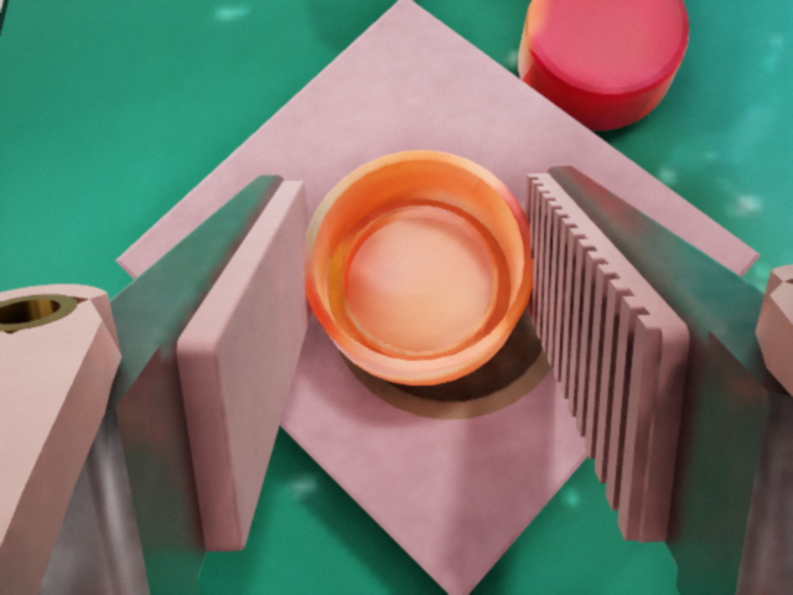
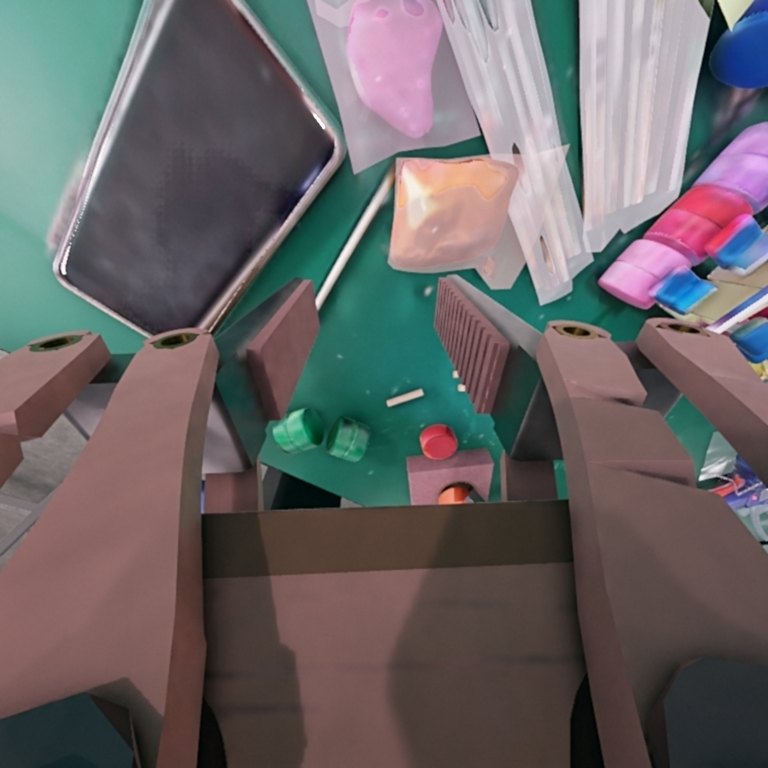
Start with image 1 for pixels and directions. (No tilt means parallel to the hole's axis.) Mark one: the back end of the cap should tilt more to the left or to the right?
left
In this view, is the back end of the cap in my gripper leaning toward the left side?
No
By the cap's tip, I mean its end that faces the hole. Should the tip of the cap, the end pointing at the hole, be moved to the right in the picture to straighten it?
Yes
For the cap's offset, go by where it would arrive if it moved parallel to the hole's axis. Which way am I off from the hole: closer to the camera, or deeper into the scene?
Deeper into the scene.
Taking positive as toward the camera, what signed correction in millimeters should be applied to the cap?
+1 mm
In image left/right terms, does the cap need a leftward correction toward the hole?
No
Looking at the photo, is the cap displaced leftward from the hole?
Yes
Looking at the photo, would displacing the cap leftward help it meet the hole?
No
